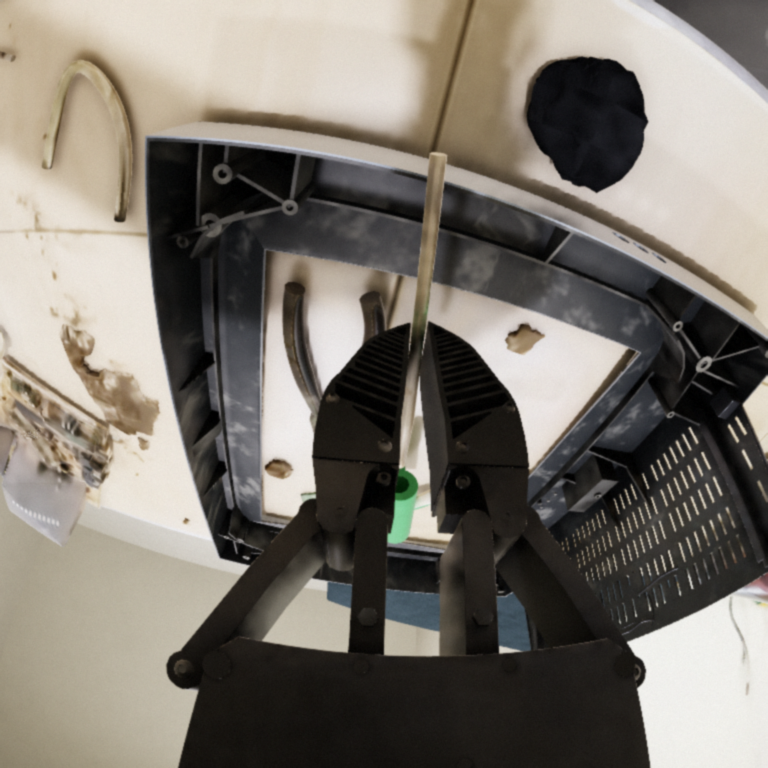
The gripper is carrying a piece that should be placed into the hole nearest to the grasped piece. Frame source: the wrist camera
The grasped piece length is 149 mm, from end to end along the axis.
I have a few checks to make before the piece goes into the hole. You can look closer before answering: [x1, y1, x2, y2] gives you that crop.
[330, 400, 460, 530]
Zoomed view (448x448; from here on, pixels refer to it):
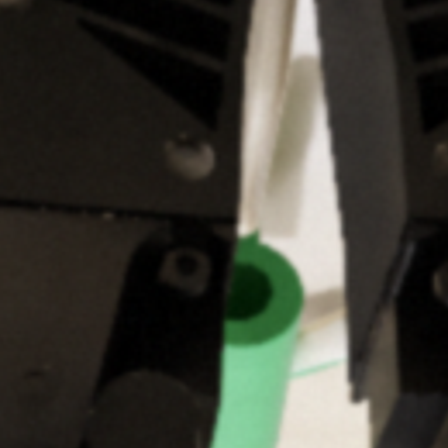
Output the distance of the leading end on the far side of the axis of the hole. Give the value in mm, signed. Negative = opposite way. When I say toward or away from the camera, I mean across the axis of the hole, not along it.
-4
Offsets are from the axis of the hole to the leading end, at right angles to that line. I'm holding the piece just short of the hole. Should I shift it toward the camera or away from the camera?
I should shift it away from the camera.
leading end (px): [243, 224]
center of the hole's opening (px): [238, 291]
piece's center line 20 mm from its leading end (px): [254, 145]
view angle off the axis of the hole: 32°
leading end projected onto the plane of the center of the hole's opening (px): [234, 312]
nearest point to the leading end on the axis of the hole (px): [247, 202]
